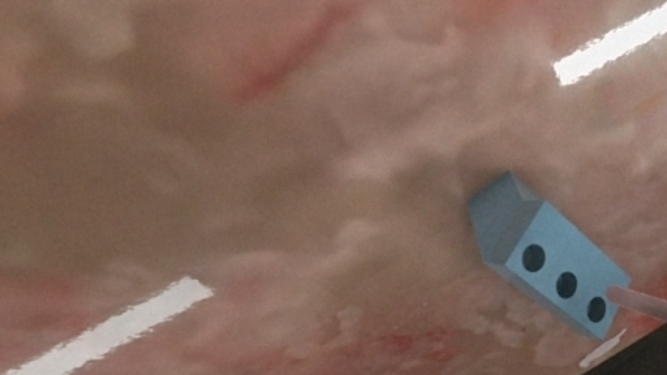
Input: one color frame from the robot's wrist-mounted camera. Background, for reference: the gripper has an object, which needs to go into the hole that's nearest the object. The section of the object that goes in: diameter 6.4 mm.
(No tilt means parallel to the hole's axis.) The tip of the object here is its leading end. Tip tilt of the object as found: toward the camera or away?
As found, the tip is tilted 4.3° away from the camera.
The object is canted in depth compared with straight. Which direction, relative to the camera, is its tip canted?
Away from the camera
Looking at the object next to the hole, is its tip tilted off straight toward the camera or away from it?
Its tip is tilted off away from the camera.
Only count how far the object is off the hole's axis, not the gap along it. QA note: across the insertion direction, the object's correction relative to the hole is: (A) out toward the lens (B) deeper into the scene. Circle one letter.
B
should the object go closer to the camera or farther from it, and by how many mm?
farther from the camera, 4.4 mm
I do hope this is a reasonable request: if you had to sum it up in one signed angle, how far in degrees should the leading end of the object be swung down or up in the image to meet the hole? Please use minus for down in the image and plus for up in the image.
-4.8°
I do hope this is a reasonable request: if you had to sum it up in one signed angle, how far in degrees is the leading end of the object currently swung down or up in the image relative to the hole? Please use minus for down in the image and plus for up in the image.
+4.8°
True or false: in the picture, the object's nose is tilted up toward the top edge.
True
